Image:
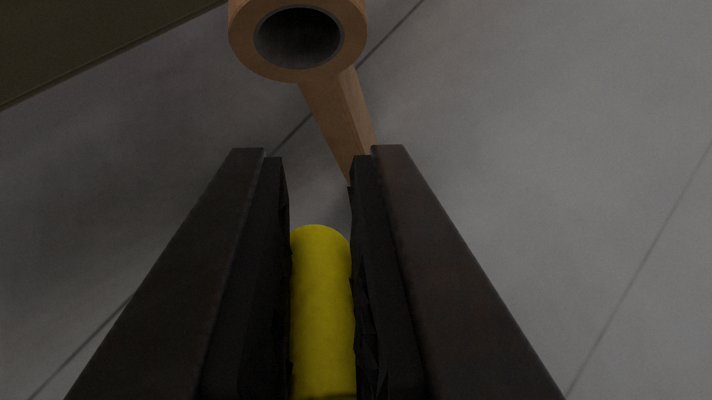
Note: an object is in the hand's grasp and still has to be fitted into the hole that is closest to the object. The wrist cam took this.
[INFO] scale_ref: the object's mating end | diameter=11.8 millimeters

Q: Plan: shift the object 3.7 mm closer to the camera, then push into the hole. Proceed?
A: No. Tilt the object's tail end 3° farther from the camera, pivoting on its leading end. Then make that move, and push it straight in.
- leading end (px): (310, 230)
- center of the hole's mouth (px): (299, 38)
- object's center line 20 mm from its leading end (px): (325, 376)
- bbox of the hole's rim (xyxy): [257, 7, 340, 66]
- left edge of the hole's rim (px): (257, 40)
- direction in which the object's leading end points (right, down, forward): [-0.12, -0.84, 0.53]
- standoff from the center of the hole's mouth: 30.9 mm
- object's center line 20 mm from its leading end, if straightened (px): (321, 379)
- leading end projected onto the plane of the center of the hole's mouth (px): (298, 55)
